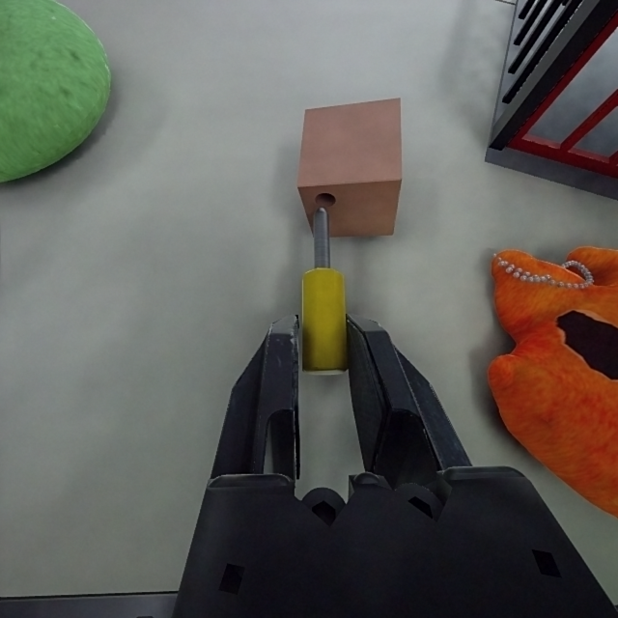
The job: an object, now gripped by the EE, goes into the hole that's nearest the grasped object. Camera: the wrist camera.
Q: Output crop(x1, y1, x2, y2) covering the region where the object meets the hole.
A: crop(260, 190, 370, 300)
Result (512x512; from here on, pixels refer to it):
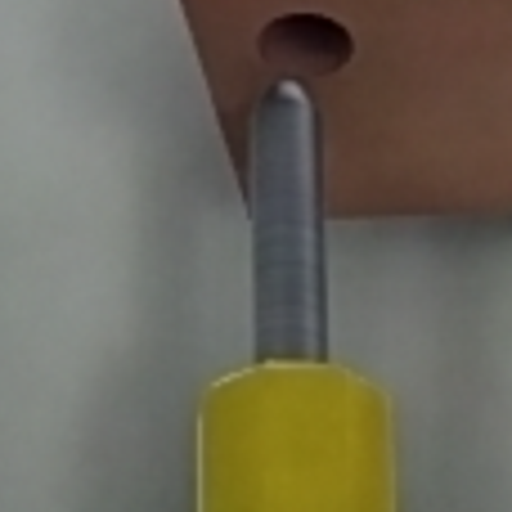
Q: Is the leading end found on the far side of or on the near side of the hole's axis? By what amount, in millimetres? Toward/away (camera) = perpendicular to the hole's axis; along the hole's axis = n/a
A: 3 mm to the far side
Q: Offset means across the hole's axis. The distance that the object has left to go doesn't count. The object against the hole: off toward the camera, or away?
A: away
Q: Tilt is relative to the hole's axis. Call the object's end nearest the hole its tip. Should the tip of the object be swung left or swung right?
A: It should be swung right.
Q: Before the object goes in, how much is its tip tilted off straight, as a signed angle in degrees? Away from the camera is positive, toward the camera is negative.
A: +1.6°
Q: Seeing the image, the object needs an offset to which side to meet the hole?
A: The right
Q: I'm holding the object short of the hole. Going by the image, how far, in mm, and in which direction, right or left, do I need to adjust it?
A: 1 mm, right
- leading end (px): (285, 93)
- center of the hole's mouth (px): (305, 46)
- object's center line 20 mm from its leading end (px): (290, 306)
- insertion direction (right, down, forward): [0.08, -0.95, 0.30]
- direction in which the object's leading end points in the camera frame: [0.00, -0.95, 0.32]
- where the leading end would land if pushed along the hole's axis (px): (287, 68)
